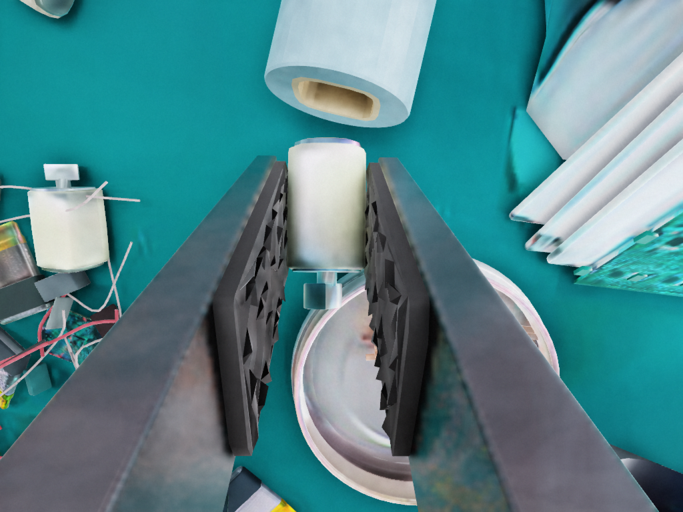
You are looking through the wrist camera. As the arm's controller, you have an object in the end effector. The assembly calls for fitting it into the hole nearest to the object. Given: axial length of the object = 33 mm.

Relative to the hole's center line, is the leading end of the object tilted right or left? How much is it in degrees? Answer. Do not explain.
12.4 deg left
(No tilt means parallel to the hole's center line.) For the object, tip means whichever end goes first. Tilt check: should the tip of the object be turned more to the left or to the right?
right
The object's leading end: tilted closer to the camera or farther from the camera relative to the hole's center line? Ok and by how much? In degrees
5.5 deg farther
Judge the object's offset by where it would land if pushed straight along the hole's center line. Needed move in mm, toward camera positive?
-7.6 mm
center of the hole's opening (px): (336, 101)
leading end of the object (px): (327, 147)
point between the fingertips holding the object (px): (327, 212)
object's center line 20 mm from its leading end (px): (326, 244)
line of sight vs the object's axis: 72.2 deg
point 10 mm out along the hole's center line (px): (326, 145)
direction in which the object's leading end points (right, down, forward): [0.01, -1.00, 0.06]
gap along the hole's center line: 12.1 mm
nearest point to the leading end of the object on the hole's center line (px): (324, 154)
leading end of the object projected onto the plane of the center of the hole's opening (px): (341, 89)
